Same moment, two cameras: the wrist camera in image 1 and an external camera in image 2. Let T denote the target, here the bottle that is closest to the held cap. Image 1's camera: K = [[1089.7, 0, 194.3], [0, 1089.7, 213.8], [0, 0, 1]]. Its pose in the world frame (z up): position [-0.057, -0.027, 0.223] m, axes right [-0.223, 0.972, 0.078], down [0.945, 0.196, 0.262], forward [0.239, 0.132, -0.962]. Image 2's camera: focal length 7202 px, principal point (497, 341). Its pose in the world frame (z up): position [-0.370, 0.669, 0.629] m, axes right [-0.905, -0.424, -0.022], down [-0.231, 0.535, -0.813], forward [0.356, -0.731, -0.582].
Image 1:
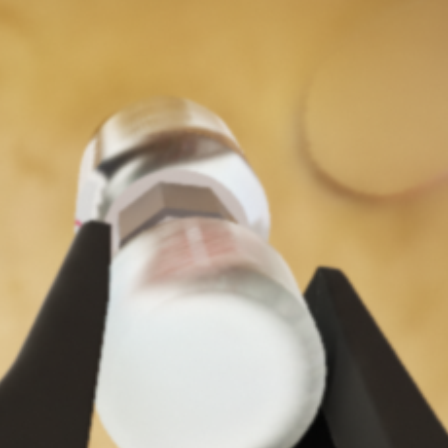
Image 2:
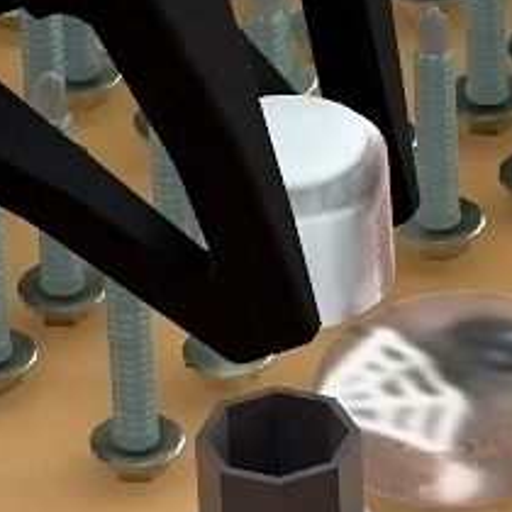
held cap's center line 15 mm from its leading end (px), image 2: (286, 177)
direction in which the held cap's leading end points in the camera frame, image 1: [-0.08, -0.26, 0.96]
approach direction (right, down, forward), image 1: [-0.08, -0.26, 0.96]
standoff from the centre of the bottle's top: 26.2 mm
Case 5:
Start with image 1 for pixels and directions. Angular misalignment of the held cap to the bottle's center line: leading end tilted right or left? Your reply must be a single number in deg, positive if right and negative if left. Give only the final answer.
-0.4
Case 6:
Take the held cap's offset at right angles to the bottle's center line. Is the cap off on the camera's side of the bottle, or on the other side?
the camera's side
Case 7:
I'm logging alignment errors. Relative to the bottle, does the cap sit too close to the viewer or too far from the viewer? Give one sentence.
It sits too close to the viewer.
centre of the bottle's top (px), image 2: (277, 434)
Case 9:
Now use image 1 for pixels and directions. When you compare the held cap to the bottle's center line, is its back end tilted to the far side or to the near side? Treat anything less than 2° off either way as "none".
none
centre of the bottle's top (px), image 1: (183, 274)
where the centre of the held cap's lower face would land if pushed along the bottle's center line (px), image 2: (298, 435)
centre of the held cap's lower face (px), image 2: (291, 273)
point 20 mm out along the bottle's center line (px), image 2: (271, 310)
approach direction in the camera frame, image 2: [0.02, 0.81, 0.58]
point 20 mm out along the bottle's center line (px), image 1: (193, 322)
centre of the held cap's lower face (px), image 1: (195, 318)
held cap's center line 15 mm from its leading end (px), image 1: (206, 365)
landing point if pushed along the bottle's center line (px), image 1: (181, 257)
